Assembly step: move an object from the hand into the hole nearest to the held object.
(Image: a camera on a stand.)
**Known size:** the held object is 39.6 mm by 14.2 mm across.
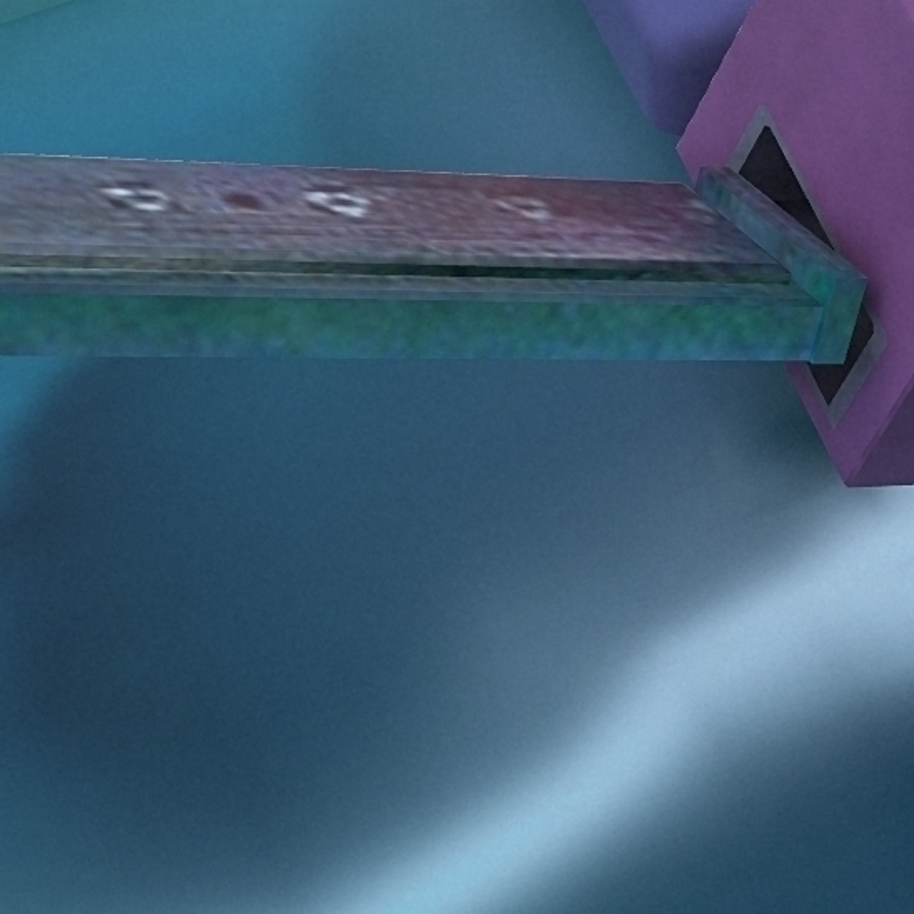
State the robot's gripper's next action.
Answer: Turn the object 22° clockwise, as seen from its tail end. Then slide it straight in.
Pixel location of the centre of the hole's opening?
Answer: [797, 262]
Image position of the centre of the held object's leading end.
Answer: [786, 261]
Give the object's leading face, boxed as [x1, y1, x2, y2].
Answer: [708, 164, 869, 364]
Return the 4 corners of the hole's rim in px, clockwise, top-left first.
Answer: [766, 121], [876, 329], [828, 406], [723, 199]
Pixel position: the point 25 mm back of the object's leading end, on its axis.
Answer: [641, 257]
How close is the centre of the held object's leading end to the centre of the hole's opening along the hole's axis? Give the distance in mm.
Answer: 2 mm
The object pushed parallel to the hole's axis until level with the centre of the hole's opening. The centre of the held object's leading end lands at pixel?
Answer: [797, 261]
